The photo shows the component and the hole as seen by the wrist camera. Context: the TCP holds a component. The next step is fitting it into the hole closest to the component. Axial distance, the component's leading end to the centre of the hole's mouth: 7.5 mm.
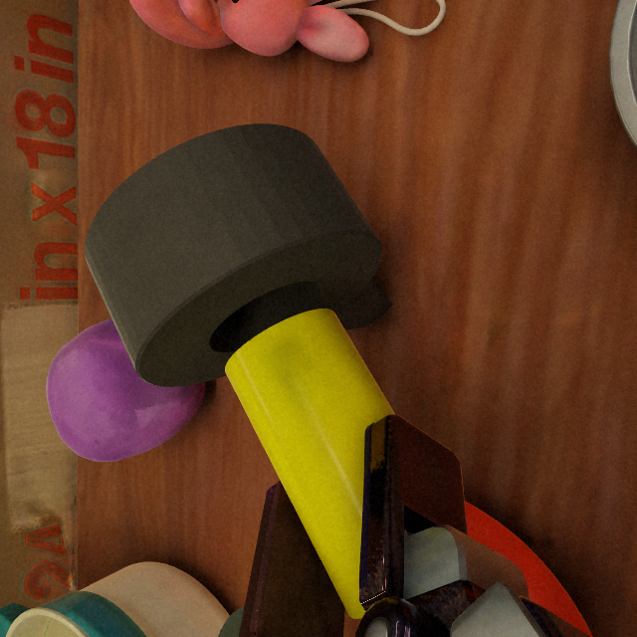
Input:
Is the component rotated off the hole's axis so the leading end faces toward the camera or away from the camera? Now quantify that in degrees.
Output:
0 degrees
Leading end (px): (280, 342)
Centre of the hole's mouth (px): (267, 318)
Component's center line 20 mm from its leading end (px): (320, 415)
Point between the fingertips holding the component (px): (359, 470)
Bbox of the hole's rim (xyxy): [209, 281, 322, 352]
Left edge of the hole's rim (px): (211, 349)
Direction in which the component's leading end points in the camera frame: [-0.48, -0.83, 0.28]
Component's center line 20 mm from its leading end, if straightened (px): (321, 415)
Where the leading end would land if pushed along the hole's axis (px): (266, 316)
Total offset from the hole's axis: 2 mm
